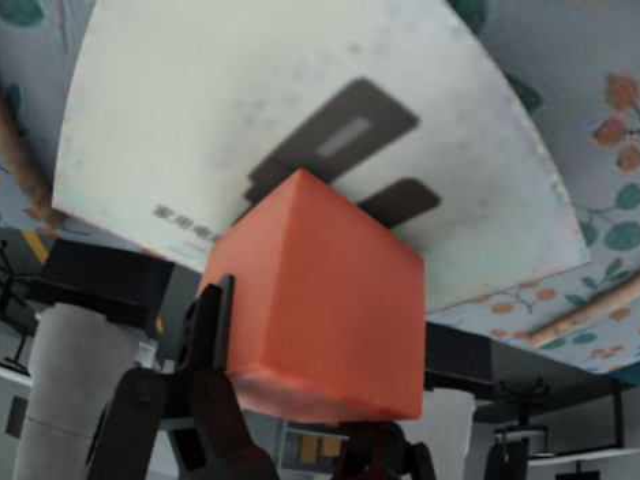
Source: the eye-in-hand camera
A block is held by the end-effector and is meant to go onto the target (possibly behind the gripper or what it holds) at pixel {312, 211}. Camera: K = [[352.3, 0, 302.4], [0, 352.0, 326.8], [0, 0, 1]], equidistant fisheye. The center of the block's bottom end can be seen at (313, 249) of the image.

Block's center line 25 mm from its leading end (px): (305, 300)
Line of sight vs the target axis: 49°
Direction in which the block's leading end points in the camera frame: [0.15, -0.91, 0.38]
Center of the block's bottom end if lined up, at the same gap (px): (312, 213)
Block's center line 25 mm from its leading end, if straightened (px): (306, 300)
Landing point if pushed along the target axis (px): (314, 247)
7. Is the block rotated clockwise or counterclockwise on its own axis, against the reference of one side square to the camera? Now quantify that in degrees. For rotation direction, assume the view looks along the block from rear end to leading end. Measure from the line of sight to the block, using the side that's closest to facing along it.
35° clockwise
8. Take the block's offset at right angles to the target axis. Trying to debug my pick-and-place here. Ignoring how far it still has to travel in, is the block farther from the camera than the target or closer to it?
Farther
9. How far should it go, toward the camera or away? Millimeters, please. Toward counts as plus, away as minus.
+23 mm
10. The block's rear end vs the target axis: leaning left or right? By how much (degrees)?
1° left
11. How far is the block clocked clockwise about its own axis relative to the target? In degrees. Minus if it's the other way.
0
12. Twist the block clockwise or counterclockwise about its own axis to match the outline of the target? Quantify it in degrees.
0°
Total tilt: 1°
